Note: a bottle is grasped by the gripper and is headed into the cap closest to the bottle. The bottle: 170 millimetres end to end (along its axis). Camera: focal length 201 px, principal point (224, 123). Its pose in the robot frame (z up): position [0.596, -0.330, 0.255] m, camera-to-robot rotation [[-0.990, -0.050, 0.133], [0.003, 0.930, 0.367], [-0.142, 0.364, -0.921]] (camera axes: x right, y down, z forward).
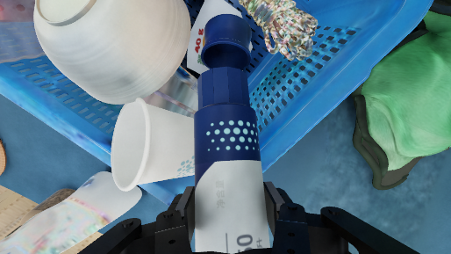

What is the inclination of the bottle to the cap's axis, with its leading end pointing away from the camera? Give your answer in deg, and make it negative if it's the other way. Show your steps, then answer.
If it were straight, the bottle would be seen about 58° from end-on
It's seen about 61° from end-on
Its tail end leans 61 - 58 = 3° further from the camera, so its leading end points nearer to the camera
Final answer: -3
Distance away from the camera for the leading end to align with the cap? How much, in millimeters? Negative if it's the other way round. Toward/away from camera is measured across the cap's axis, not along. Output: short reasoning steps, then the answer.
Leading end at (222, 80), cap at (225, 59)
Gap along the axis ≈ 31.1 mm
Pushed straight in, it lands at (225, 49)
Its miss has a component of 9.7 px nearer to the camera
Scale that way ≈ 0.71 px/mm
Offset = 9.7 / 0.71 = 13.7 mm
Final answer: 13.7
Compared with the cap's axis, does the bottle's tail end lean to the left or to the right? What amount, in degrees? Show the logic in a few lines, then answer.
Leading end at (222, 80)
50 mm back along its center line: (226, 138)
If it were straight, that would be at (217, 138)
The difference has a component of 8.5 px to the right
At about 1.32 px/mm, that's 8.5 / 1.32 = 6.4 mm
Its tail end leans asin(6.4 / 50) = 7° that way, so its leading end points to the left
Final answer: Right, 7 deg
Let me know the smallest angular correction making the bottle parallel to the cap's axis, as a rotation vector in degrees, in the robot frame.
[4, 5, -5]
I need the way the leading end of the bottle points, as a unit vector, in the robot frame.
[0.14, -0.79, -0.60]
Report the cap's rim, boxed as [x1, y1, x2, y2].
[203, 43, 248, 72]
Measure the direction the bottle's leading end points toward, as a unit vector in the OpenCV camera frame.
[-0.06, -0.96, 0.29]
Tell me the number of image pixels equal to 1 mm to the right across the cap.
1.0
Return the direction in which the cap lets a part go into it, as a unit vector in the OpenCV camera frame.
[0.07, -0.94, 0.34]
